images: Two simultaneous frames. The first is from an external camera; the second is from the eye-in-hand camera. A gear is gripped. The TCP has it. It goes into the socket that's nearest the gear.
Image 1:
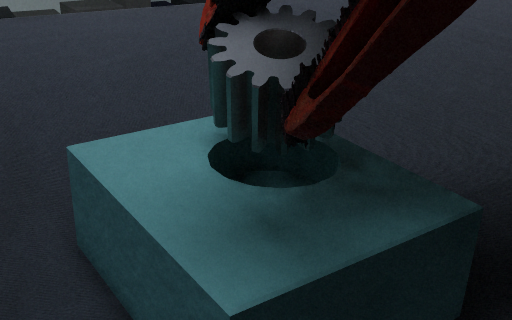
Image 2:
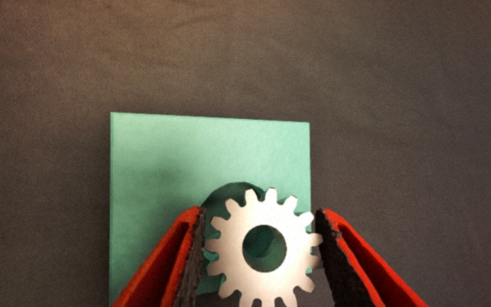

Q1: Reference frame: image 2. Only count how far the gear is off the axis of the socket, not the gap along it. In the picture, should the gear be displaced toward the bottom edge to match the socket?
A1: No

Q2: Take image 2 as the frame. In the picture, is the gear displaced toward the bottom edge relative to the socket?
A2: Yes

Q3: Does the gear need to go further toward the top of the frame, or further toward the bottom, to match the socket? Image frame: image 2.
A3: Further toward the top

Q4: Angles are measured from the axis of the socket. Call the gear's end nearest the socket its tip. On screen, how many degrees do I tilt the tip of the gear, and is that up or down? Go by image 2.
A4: 13°, up

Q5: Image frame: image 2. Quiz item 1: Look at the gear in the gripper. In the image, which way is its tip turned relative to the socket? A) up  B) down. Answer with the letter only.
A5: B

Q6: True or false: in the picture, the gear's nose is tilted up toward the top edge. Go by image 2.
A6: False

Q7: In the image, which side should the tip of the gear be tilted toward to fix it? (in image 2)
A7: Left

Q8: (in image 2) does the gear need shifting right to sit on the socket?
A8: no
